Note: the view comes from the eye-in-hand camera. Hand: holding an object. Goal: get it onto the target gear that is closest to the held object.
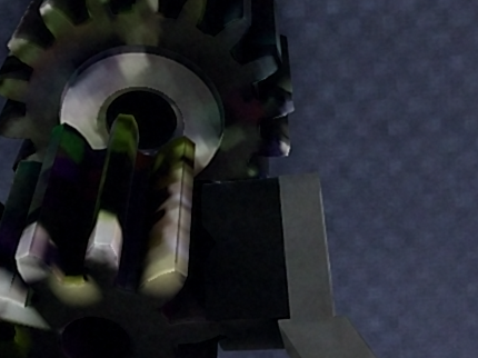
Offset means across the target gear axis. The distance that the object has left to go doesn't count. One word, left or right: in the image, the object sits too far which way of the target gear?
left
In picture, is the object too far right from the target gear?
No
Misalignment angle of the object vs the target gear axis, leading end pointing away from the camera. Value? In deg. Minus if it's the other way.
-3.7
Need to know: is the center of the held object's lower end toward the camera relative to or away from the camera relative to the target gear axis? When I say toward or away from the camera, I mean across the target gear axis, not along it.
Toward
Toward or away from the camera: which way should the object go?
Away from the camera
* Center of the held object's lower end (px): (119, 201)
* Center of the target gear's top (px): (140, 125)
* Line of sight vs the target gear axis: 31.9 degrees
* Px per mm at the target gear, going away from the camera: 5.2
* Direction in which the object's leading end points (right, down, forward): [0.06, -0.46, 0.89]
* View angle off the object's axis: 40.4 degrees
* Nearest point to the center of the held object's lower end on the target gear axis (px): (122, 212)
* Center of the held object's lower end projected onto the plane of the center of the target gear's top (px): (137, 114)
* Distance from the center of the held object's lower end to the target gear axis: 1.9 mm
